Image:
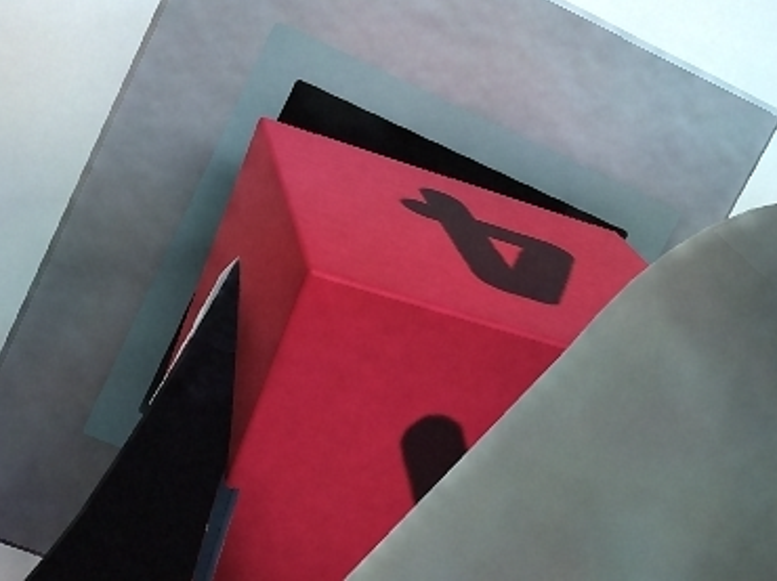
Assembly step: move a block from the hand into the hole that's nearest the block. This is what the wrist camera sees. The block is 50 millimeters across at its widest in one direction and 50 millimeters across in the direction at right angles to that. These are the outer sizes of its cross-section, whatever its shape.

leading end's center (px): (376, 348)
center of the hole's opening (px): (385, 321)
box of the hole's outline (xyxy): [137, 78, 629, 538]
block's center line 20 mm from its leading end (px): (405, 423)
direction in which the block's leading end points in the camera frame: [-0.20, -0.30, 0.93]
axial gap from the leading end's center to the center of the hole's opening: 9.4 mm
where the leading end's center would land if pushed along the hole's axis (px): (368, 323)
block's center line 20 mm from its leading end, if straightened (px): (395, 413)
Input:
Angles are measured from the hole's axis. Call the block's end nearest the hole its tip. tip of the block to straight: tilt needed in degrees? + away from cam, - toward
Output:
+5°
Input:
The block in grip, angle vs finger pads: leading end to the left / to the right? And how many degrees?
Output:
0°
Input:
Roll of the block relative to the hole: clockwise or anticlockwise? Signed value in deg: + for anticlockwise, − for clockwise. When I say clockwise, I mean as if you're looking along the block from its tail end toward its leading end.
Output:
+5
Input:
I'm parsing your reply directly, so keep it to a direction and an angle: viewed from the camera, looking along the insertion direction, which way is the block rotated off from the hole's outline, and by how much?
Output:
counterclockwise 5°
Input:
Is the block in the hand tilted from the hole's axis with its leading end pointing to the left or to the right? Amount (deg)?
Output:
left, 2°
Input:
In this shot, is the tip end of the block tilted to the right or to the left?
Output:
It's tilted to the left.
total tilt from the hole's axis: 5°
